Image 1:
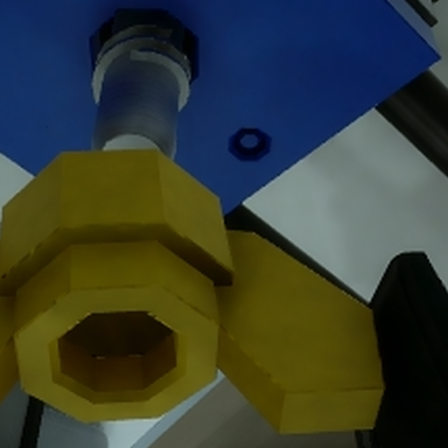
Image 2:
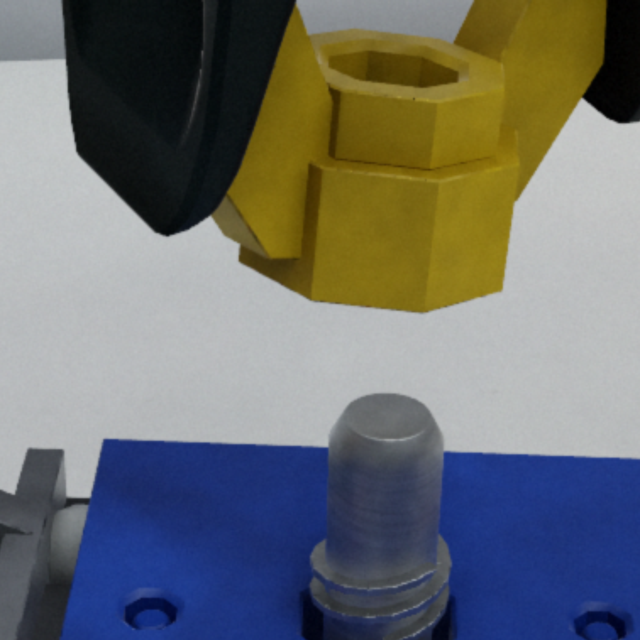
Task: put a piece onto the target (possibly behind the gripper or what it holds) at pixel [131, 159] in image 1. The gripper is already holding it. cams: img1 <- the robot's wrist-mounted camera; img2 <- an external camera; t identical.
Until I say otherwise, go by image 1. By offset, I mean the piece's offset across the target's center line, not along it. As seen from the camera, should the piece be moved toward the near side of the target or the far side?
far

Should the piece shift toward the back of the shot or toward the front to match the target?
Toward the back

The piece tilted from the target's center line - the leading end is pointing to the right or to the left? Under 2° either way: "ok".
Left

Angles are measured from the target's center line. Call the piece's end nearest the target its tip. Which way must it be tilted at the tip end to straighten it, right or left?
right

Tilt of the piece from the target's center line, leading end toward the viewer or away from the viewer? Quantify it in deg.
Away, 3.8°

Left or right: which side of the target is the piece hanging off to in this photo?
left

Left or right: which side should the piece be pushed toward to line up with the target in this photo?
right
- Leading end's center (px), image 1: [112, 234]
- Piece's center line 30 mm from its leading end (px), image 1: [119, 376]
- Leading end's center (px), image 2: [373, 260]
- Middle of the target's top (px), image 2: [387, 415]
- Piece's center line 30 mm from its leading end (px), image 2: [396, 39]
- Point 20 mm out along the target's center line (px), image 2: [393, 289]
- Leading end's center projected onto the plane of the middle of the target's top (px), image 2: [366, 408]
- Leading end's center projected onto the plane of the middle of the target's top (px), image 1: [125, 146]

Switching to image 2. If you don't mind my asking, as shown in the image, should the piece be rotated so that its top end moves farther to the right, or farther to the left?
Its top end should move 3.4° farther to the left.

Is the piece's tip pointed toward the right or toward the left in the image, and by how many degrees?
Toward the left, 3.4°

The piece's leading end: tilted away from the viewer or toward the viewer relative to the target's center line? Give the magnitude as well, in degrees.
Toward, 7.2°

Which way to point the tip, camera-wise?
Away from the camera.
